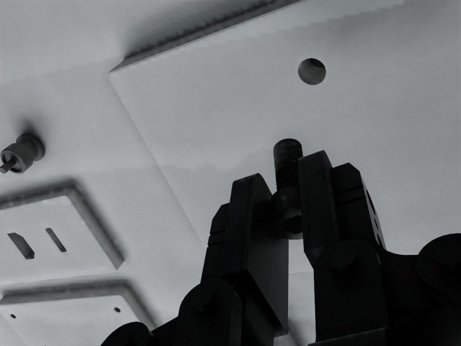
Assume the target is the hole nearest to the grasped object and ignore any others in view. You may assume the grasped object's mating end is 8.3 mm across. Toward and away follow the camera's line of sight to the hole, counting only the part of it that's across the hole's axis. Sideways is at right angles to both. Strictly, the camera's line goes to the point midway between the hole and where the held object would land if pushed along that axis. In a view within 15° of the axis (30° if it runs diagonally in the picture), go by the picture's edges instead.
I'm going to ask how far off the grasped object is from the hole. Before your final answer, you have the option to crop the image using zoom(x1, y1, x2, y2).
zoom(140, 10, 370, 240)
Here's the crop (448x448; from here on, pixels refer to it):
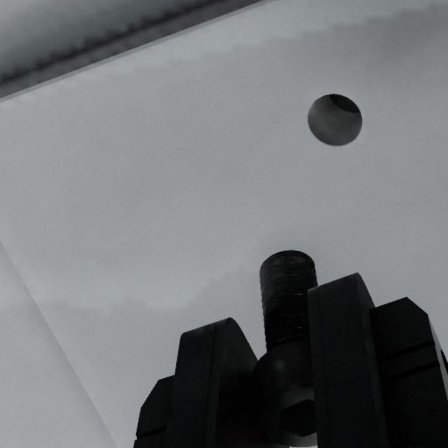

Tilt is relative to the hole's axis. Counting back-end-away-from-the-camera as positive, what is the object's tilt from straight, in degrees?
2 degrees

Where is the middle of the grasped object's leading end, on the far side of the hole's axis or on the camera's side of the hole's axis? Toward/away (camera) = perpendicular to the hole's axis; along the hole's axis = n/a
Far side

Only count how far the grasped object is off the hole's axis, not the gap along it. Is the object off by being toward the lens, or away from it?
Away from the lens, 9 mm.

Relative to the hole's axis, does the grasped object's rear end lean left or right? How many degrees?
Right, 23 degrees

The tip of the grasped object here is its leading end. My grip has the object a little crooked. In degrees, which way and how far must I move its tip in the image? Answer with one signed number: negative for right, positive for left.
-23°

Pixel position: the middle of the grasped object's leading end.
[286, 269]

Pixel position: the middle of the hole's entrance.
[334, 120]

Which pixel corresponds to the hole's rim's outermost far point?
[323, 142]

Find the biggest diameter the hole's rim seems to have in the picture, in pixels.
54 px

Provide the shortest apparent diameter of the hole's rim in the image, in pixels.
49 px

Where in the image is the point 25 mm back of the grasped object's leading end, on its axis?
[302, 399]

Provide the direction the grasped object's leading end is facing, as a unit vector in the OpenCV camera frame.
[-0.01, -0.72, 0.69]

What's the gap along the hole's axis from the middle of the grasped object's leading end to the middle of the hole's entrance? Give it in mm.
31 mm

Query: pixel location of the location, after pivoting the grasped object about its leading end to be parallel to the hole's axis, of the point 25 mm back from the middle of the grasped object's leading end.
[235, 367]

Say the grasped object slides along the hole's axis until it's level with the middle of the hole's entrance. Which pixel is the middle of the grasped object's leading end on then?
[335, 175]
